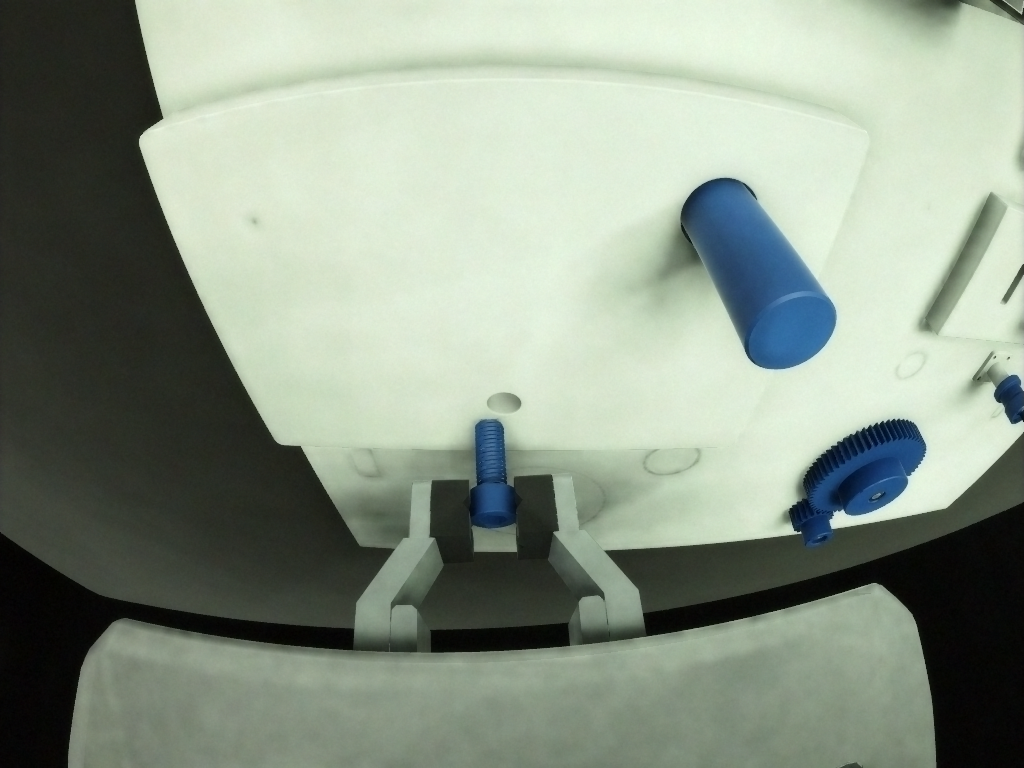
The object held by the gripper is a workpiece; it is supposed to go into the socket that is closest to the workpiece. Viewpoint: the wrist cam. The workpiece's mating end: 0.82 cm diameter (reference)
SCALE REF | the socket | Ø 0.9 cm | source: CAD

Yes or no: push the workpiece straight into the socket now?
No. Tilt the workpiece's rear end 4.5° left and 6.1° toward the camera, pivoting on its leading end. Move the workpiece 3.9 mm right and 8.7 mm toward the camera. Then slide it straight in.
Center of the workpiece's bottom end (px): (489, 426)
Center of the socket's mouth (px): (504, 404)
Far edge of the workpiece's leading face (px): (489, 434)
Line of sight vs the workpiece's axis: 58.9°
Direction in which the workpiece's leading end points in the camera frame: [-0.07, -0.81, 0.59]
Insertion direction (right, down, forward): [0.00, -0.74, 0.67]
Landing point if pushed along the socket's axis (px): (489, 423)
